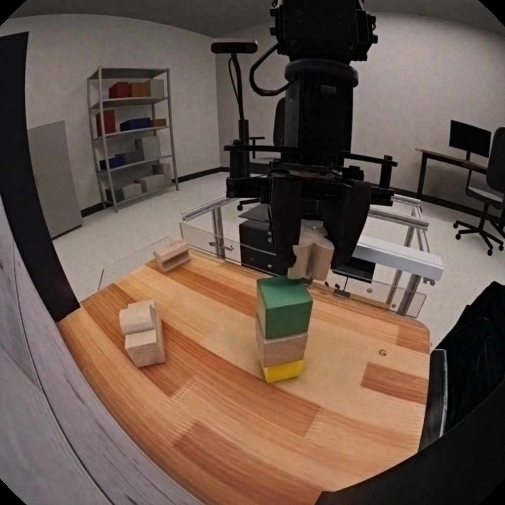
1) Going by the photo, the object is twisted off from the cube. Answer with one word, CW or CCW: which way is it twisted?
CW
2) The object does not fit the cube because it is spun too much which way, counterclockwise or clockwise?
clockwise
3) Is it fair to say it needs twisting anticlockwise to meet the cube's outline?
Yes
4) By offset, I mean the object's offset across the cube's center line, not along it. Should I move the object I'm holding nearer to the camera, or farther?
I should move it nearer.
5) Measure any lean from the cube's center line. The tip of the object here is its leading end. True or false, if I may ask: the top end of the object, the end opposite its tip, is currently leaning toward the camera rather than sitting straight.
True
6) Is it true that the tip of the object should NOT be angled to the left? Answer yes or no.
yes
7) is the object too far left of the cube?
no
